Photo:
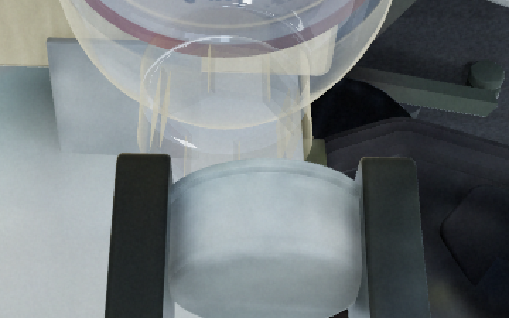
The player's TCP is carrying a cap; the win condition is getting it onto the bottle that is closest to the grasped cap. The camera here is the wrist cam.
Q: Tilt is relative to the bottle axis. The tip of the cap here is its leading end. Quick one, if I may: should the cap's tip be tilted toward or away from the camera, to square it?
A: Away
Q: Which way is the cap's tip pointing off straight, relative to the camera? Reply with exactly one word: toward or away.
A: toward
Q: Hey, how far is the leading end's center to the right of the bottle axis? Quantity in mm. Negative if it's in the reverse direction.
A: 5.4
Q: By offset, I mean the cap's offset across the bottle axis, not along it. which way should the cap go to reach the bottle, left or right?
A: left
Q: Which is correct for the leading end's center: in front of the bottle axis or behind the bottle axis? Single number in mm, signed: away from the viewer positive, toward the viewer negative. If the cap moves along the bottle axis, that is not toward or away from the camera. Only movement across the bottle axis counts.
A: 3.3
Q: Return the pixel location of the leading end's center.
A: (264, 210)
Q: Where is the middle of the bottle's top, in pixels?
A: (225, 142)
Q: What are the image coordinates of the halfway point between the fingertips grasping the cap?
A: (265, 187)
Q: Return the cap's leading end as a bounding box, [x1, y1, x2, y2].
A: [159, 156, 369, 256]
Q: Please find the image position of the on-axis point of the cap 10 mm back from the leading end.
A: (265, 276)
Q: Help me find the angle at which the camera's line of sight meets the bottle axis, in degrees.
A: 48°
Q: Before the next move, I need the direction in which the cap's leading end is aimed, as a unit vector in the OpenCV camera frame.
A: [0.01, -0.85, 0.53]
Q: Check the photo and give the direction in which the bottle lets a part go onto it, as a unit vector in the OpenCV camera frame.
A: [0.00, -0.75, 0.66]
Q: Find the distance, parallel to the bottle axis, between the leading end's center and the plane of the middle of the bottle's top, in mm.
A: 10.0 mm
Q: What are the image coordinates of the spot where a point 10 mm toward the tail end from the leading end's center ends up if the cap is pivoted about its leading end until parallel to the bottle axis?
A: (266, 270)
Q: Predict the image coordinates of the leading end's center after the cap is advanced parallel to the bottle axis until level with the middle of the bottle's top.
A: (262, 156)
